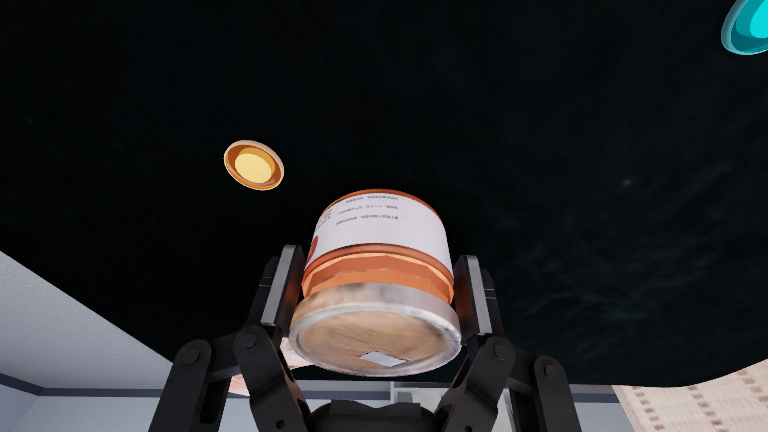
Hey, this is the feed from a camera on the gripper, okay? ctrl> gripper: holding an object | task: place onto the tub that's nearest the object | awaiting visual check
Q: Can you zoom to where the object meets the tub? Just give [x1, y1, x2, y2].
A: [240, 162, 510, 432]
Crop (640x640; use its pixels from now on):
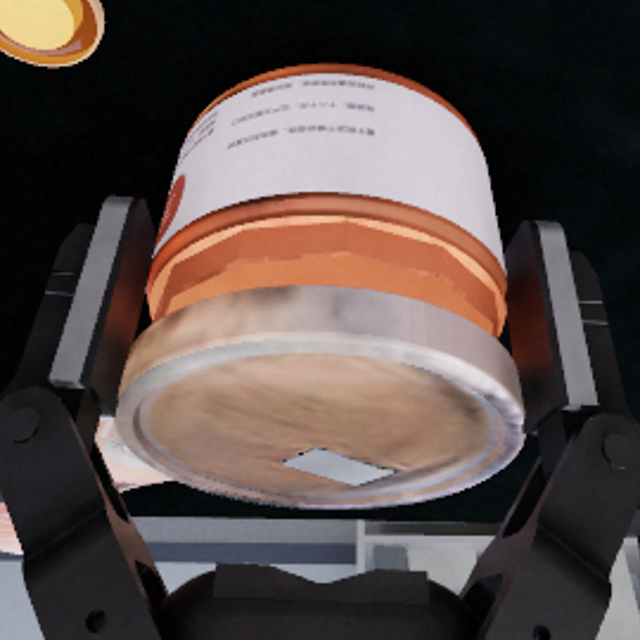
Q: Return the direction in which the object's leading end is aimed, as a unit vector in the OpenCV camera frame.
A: [0.02, -0.69, 0.73]
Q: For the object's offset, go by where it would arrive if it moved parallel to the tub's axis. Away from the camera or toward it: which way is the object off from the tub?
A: away
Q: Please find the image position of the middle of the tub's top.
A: (325, 354)
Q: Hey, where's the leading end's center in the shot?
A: (321, 393)
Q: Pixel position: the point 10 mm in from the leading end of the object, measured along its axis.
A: (319, 439)
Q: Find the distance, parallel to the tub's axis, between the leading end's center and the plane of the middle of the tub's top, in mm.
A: 6.9 mm
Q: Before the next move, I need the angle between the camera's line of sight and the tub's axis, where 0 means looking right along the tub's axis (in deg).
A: 63 degrees
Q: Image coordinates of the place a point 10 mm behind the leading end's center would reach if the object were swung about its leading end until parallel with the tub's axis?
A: (319, 439)
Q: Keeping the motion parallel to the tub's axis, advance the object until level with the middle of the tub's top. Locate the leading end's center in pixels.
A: (322, 363)
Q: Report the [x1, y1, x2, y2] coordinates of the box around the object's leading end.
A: [125, 284, 519, 466]
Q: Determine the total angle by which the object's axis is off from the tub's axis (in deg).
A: 0 degrees
